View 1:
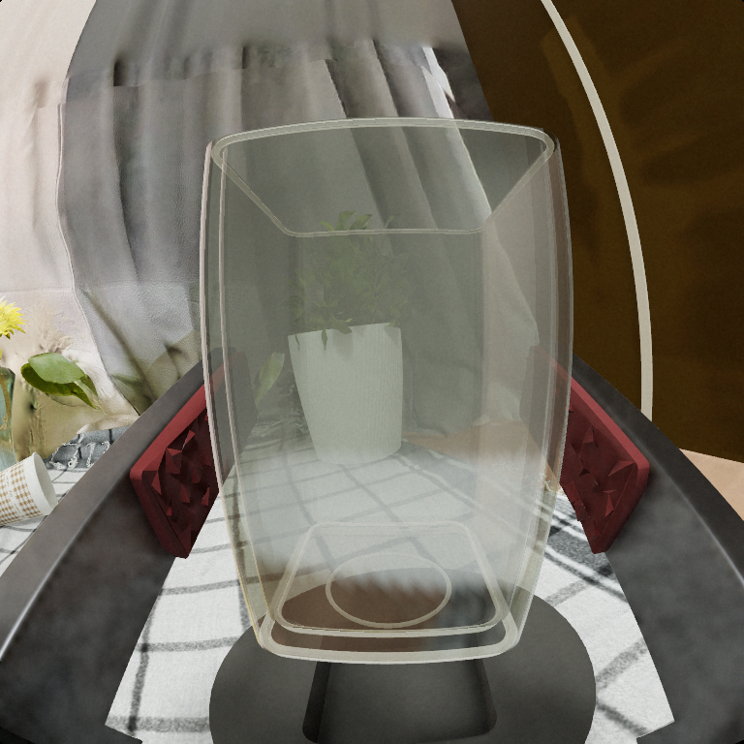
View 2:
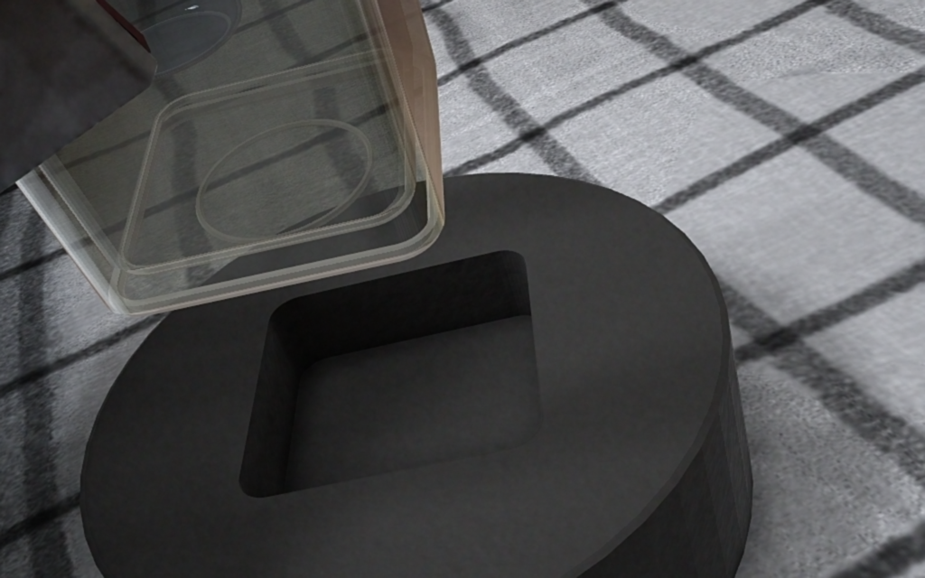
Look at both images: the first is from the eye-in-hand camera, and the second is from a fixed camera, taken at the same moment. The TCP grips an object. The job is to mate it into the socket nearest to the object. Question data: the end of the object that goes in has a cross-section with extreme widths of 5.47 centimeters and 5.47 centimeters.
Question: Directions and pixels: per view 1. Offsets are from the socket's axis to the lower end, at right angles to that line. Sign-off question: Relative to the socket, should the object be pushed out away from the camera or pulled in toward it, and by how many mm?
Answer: Out away from the camera, 4.2 mm

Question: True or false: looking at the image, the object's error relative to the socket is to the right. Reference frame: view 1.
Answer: True

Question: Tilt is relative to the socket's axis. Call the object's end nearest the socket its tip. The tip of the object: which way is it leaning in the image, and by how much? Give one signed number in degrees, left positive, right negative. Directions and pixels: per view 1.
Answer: 6°
